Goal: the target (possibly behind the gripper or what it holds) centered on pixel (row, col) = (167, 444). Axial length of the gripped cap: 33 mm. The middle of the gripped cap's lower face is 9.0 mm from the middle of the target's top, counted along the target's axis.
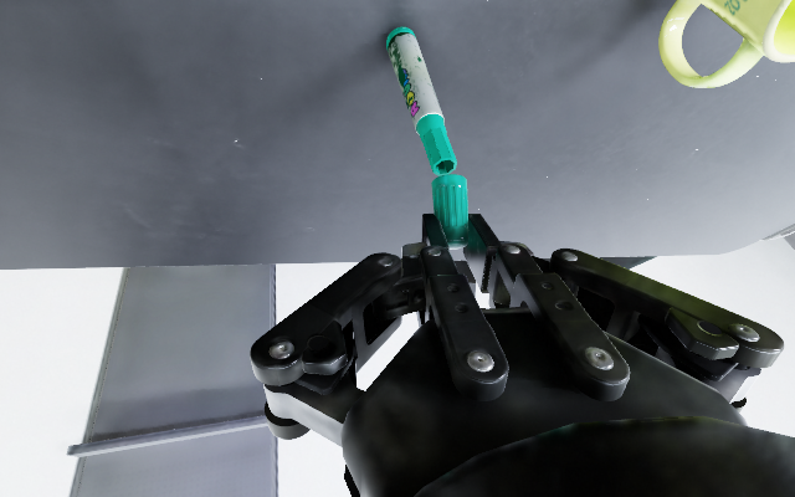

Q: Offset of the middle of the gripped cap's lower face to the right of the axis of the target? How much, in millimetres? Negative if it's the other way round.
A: -0.6
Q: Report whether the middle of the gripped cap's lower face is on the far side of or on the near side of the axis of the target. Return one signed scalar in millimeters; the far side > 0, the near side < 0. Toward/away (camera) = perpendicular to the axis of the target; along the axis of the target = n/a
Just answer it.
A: 0.8
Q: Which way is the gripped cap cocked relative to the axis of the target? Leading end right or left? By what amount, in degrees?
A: Right, 14°
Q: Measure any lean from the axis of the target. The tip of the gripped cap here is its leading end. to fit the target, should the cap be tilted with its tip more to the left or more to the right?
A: left
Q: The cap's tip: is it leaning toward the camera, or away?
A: toward
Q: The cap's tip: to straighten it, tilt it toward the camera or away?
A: Away, by 12°.
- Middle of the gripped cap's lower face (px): (448, 181)
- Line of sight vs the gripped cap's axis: 65°
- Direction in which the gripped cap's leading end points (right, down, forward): [-0.02, -0.97, 0.25]
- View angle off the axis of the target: 50°
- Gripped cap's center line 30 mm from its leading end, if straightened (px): (466, 232)
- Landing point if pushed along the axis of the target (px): (444, 168)
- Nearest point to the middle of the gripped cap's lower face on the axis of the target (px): (449, 180)
